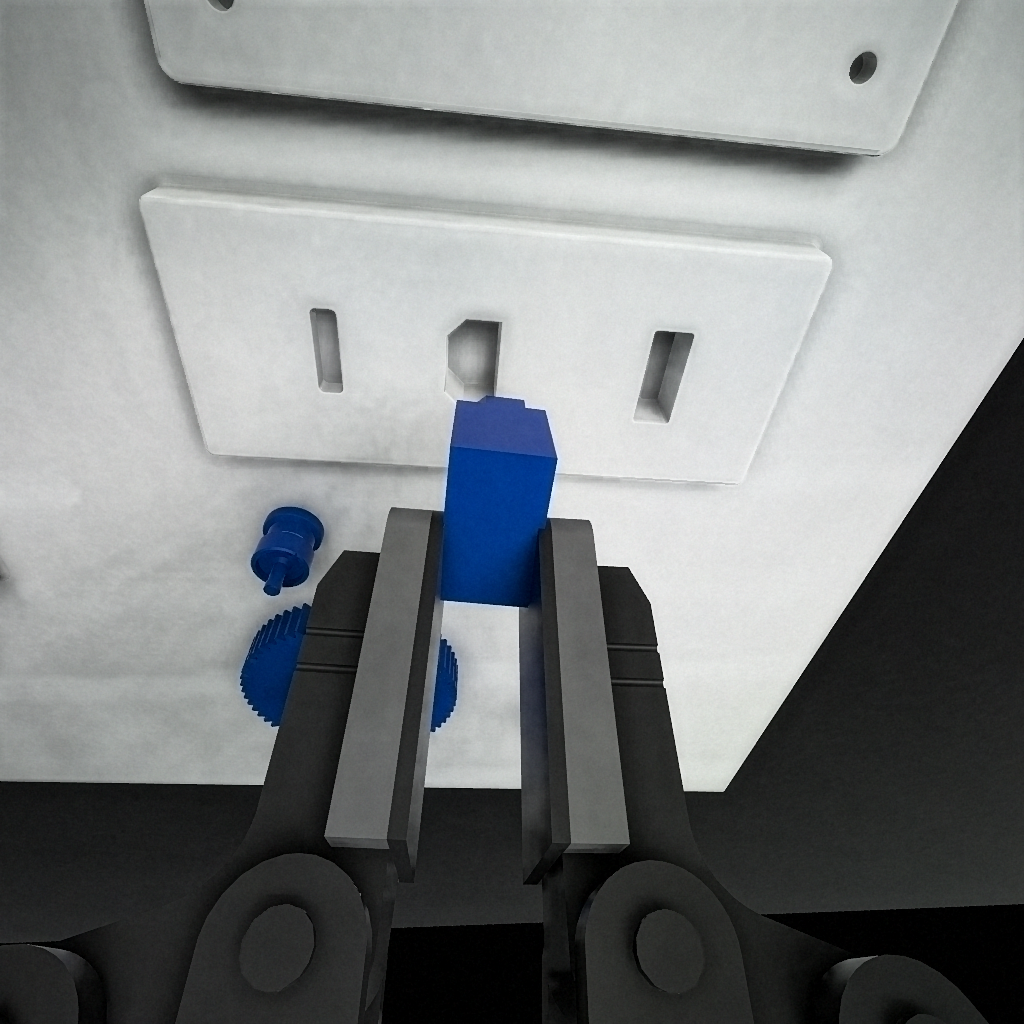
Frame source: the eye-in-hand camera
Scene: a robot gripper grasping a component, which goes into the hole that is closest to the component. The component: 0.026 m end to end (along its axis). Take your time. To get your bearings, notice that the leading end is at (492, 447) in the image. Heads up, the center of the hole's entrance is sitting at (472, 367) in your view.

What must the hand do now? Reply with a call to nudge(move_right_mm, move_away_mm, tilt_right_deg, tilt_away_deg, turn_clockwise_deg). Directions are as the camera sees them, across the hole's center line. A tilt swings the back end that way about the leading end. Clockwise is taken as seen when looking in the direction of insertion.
nudge(-3.7, 0.1, 0, 11, 0)
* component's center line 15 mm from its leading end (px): (492, 490)
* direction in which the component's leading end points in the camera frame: [-0.03, -0.48, 0.88]
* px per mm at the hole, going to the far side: 4.8
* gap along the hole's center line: 27.5 mm
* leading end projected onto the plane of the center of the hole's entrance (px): (491, 368)
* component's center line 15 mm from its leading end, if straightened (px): (492, 508)
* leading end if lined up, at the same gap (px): (468, 447)
